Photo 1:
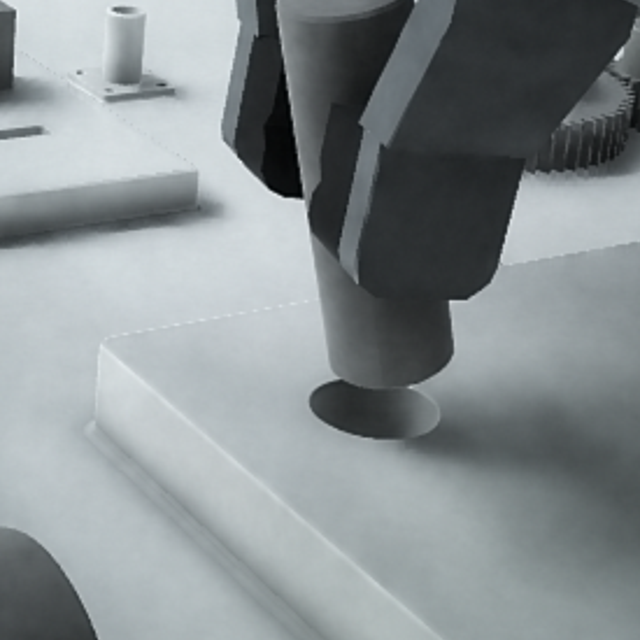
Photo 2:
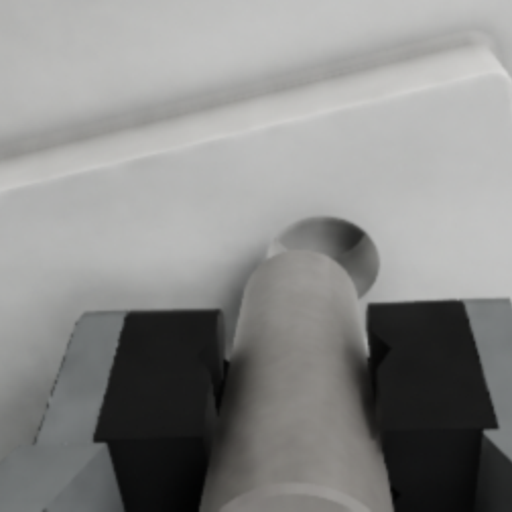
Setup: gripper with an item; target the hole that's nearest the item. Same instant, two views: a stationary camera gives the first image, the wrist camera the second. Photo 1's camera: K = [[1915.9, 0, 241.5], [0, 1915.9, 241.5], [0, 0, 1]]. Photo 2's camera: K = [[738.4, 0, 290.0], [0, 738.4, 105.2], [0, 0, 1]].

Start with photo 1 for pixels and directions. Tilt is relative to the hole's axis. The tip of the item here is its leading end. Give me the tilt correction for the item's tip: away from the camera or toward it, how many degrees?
Toward the camera, 7°
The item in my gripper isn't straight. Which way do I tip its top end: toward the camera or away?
Away from the camera.
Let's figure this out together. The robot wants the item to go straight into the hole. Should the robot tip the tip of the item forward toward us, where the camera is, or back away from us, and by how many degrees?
Forward toward us, 7 degrees.
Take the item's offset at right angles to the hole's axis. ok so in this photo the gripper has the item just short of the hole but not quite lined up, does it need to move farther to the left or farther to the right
farther to the left
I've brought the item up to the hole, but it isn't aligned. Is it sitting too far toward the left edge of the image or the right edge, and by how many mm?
The right edge, 1 mm
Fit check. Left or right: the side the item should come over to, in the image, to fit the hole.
Left
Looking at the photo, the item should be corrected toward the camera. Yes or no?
No
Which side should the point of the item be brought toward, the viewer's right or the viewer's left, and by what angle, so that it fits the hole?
The viewer's left, 13°
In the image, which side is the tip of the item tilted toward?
Right
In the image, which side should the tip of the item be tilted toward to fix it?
Left
